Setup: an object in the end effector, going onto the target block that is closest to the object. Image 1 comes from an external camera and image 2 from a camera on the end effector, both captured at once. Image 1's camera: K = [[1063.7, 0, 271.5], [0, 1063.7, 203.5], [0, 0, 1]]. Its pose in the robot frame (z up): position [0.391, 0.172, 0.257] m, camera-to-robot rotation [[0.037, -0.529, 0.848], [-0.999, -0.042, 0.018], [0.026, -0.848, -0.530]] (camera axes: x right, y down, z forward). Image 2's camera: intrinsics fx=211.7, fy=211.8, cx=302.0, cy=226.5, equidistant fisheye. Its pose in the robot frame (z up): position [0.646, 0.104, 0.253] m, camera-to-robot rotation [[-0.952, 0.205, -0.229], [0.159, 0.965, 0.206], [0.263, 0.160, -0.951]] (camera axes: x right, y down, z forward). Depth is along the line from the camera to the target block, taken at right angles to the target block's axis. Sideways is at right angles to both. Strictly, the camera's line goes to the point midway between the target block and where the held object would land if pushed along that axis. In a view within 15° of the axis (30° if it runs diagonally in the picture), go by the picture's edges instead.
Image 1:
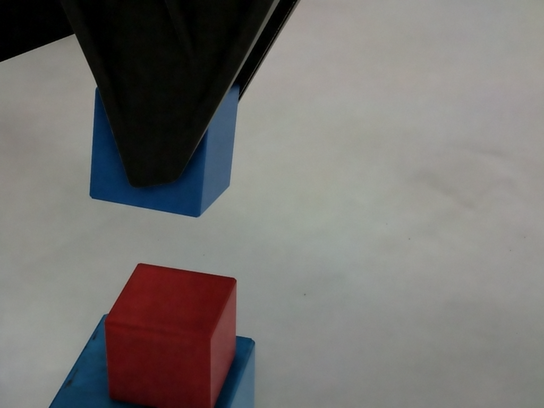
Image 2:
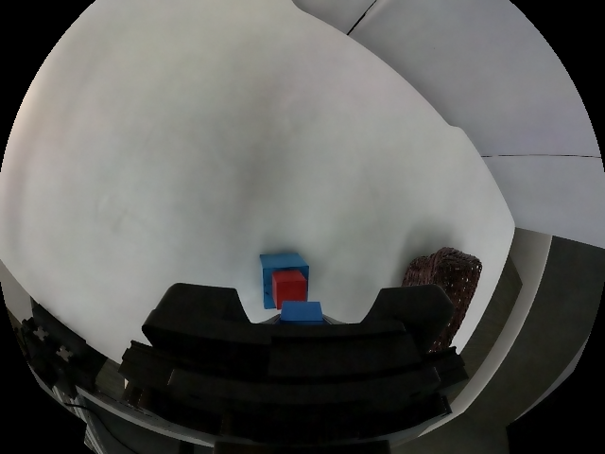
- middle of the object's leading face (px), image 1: [161, 192]
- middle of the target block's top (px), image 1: [172, 298]
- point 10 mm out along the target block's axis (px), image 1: [171, 268]
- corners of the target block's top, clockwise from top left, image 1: [137, 261], [237, 277], [210, 339], [102, 320]
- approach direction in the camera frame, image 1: [-0.03, 0.85, 0.53]
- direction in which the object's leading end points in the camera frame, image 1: [-0.11, 0.94, 0.31]
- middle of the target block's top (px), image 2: [291, 295]
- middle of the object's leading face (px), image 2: [300, 316]
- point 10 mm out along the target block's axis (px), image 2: [294, 300]
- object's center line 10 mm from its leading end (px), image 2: [300, 323]
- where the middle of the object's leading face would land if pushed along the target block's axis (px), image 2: [291, 297]
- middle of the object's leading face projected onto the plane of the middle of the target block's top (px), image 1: [165, 296]
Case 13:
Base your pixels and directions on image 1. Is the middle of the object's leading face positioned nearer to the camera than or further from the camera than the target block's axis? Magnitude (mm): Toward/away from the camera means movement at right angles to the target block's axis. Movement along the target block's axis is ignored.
0.8 mm further
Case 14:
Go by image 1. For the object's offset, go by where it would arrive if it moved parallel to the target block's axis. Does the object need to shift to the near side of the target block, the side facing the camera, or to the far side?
near
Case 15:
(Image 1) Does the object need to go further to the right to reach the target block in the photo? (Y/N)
Y
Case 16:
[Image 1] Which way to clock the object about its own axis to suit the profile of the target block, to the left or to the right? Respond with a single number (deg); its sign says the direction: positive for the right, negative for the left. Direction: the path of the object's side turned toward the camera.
+1
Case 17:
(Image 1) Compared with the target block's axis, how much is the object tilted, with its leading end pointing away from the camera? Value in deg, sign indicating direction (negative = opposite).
-13
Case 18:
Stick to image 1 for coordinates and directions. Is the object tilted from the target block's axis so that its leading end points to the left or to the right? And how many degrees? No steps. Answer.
6° left
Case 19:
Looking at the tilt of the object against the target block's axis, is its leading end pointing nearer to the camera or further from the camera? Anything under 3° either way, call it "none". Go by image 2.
further
